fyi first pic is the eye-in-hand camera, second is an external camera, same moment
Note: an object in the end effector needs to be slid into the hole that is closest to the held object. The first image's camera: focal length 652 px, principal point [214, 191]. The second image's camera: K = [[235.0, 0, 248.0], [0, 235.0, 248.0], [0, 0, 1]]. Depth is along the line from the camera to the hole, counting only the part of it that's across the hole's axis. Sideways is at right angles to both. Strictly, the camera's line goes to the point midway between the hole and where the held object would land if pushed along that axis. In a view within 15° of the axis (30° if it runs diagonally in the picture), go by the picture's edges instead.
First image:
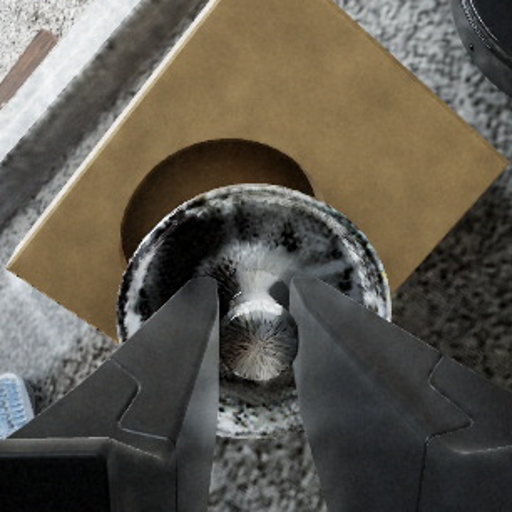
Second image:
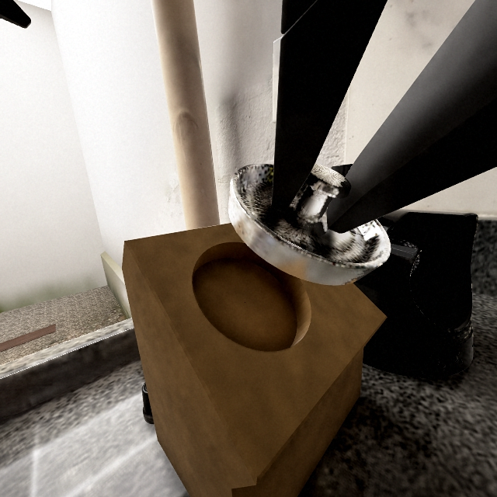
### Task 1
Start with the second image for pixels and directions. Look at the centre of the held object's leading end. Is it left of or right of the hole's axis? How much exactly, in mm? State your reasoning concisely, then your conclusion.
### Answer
Leading end at [299, 227], hole at [255, 287]
Gap along the axis ≈ 30.0 mm
Pushed straight in, it lands at [256, 288]
Its miss has a component of 0.9 px right
Scale that way ≈ 2.75 px/mm
Offset = 0.9 / 2.75 = 0.3 mm
Answer: Right, 0.3 mm
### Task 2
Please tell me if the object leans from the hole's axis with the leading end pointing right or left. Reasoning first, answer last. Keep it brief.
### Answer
Leading end at [299, 227]
10 mm back along its center line: [316, 197]
If it were straight, that would be at [319, 199]
The difference has a component of 3.1 px left
At about 3.87 px/mm, that's 3.1 / 3.87 = 0.8 mm
Its back end leans asin(0.8 / 10) = 5° that way, so its leading end points right
Answer: Right
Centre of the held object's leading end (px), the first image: [250, 300]
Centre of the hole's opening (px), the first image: [226, 243]
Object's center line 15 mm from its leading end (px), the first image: [258, 340]
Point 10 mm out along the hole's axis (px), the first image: [233, 259]
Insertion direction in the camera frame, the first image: [-0.11, -0.25, 0.96]
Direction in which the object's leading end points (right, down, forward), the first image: [-0.02, -0.25, 0.97]
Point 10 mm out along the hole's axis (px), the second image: [267, 270]
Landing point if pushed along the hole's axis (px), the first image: [228, 244]
